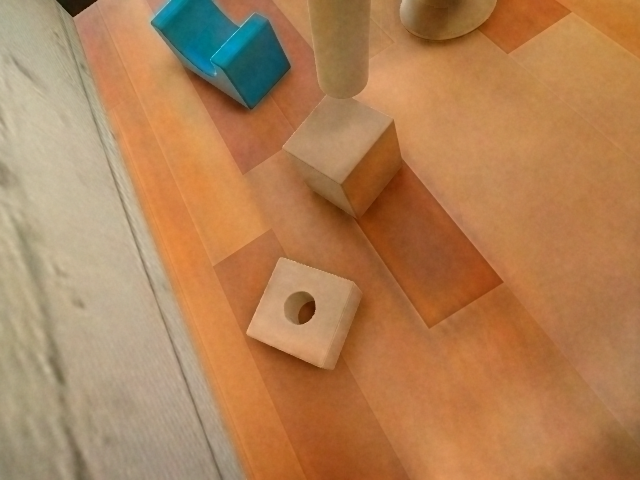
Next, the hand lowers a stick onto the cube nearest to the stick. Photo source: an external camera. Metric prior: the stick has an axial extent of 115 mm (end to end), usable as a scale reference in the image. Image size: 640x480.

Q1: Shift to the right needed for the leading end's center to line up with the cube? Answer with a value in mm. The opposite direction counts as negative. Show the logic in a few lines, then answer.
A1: Leading end at (343, 78), cube at (335, 133)
Gap along the axis ≈ 18.2 mm
Pushed straight on, it lands at (355, 115)
Its miss has a component of 24.9 px to the right
Scale that way ≈ 2.94 px/mm
Offset = 24.9 / 2.94 = 8.5 mm
Final answer: -8.5
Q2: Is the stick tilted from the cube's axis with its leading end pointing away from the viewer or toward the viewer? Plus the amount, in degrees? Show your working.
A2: Leading end at (343, 78)
20 mm back along its center line: (339, 26)
If it were straight, that would be at (325, 25)
The difference has a component of 6.1 px toward the viewer
At about 2.69 px/mm, that's 6.1 / 2.69 = 2.3 mm
Its tail end leans asin(2.3 / 20) = 7° that way, so its leading end points away from the viewer
Final answer: Away, 7 degrees
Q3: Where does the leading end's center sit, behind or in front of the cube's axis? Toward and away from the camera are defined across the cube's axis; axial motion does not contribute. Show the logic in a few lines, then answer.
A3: Leading end at (343, 78), cube at (335, 133)
Gap along the axis ≈ 18.2 mm
Pushed straight on, it lands at (355, 115)
Its miss has a component of 8.8 px away from the viewer
Scale that way ≈ 2.33 px/mm
Offset = 8.8 / 2.33 = 3.8 mm
Final answer: Behind
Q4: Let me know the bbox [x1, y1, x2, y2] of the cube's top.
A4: [280, 86, 395, 185]
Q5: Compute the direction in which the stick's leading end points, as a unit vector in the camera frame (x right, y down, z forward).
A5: [0.11, 0.30, 0.95]
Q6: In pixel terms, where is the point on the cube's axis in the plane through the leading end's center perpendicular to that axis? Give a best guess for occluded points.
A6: (320, 98)
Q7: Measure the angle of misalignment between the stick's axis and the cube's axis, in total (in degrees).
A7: 11 degrees
